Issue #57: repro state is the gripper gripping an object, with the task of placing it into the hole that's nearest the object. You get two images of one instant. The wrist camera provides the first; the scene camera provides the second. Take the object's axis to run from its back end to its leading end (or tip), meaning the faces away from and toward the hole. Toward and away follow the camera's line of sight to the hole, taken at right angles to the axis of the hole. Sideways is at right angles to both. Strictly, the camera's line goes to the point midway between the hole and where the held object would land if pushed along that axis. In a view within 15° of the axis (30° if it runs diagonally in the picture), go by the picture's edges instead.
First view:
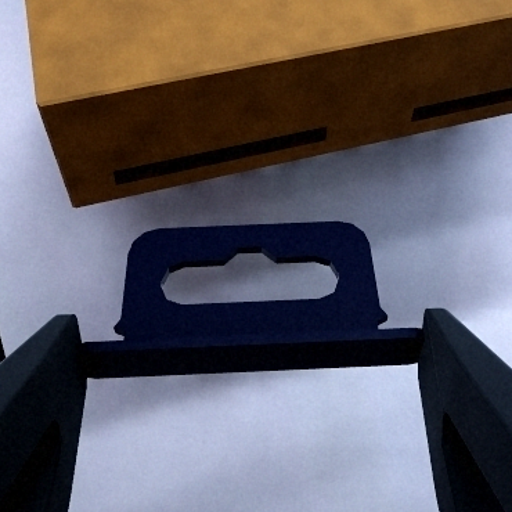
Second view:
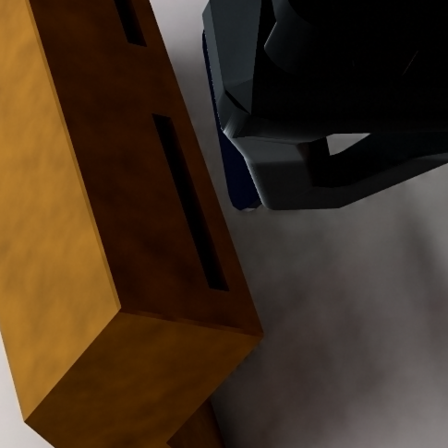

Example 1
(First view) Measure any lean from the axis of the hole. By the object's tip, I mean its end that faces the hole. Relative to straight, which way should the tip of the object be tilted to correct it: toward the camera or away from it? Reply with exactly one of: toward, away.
toward
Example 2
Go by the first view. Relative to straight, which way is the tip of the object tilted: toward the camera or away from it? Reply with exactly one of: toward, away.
away
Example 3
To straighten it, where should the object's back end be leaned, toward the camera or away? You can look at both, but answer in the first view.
It should be leaned away from the camera.
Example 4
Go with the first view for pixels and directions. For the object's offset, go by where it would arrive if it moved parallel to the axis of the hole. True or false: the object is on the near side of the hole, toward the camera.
True
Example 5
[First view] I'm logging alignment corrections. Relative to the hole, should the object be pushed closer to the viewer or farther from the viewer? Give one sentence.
It should be pushed farther from the viewer.
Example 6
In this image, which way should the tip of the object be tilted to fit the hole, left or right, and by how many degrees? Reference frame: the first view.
Left, 13 degrees
